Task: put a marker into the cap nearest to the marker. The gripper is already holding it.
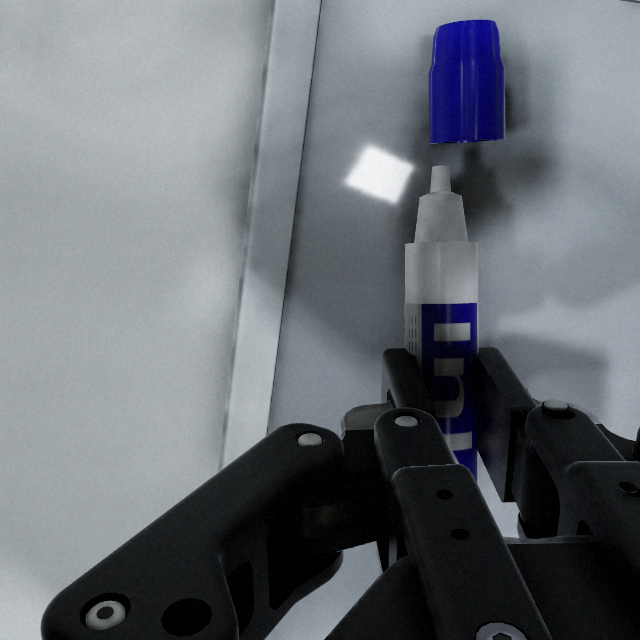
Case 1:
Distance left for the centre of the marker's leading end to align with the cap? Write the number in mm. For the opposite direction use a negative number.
-6
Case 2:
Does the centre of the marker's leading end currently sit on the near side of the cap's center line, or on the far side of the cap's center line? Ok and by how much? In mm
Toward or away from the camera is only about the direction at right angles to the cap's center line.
Can't tell exactly from this view: somewhere between 10 mm to the near side and 19 mm to the far side. A closer look or another angle would help.
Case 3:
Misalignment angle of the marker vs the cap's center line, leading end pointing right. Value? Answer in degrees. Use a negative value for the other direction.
1
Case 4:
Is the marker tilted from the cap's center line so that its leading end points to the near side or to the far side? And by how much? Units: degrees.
far side, 9°
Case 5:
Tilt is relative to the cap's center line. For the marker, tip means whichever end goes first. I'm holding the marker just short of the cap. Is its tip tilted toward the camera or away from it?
Away from the camera.
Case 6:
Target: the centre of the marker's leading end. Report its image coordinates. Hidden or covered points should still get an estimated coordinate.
[440, 166]
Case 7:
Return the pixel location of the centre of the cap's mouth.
[466, 141]
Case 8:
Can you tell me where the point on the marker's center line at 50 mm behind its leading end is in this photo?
[440, 372]
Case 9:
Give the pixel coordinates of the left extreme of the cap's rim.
[436, 143]
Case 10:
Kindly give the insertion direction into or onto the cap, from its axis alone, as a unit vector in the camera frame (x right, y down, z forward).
[-0.05, -0.97, -0.22]
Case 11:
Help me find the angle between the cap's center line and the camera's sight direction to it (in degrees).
88°
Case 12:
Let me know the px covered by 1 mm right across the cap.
4.1
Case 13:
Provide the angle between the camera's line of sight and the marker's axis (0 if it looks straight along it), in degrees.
81°
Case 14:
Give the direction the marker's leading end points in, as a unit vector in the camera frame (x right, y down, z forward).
[-0.01, -1.00, -0.06]
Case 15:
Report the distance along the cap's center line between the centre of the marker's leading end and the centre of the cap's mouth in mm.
6 mm
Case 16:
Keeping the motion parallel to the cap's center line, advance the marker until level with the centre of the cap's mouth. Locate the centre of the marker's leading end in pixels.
[440, 142]
